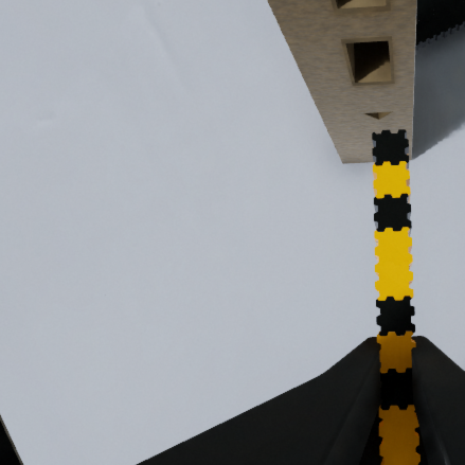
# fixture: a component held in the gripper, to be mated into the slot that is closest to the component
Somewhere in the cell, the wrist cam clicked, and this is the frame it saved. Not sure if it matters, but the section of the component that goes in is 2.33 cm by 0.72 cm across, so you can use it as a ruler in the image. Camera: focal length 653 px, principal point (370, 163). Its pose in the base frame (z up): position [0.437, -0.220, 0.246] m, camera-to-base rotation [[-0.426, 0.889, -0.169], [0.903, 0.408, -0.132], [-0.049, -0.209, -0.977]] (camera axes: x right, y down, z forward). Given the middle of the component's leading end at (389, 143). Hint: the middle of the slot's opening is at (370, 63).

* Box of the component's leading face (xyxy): [371, 128, 406, 156]
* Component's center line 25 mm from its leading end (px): (392, 262)
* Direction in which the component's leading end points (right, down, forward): [-0.02, -0.98, 0.22]
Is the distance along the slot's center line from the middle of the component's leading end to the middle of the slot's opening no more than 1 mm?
No
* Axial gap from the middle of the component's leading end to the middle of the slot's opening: 19.9 mm
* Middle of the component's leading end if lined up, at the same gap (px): (373, 149)
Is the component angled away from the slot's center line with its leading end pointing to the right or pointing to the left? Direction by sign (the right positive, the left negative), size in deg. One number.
1.1
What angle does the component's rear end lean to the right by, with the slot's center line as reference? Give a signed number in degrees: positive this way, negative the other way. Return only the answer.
-1.1
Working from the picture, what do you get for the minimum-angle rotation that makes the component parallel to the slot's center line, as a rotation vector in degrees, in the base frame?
[0, 0, 1]
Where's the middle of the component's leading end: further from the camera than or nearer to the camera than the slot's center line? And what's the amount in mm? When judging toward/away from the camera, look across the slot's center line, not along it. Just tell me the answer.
4.7 mm nearer
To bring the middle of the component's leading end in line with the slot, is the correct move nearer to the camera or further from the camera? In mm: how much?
4.7 mm further
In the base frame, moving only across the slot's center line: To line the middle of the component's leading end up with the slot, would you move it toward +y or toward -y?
-y
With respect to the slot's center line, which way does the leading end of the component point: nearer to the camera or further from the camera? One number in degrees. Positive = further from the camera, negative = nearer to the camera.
0.3
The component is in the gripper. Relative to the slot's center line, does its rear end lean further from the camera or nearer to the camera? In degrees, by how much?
0.3° nearer
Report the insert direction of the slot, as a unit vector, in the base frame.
[-0.89, -0.46, 0.00]
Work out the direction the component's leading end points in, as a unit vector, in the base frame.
[-0.90, -0.44, -0.01]
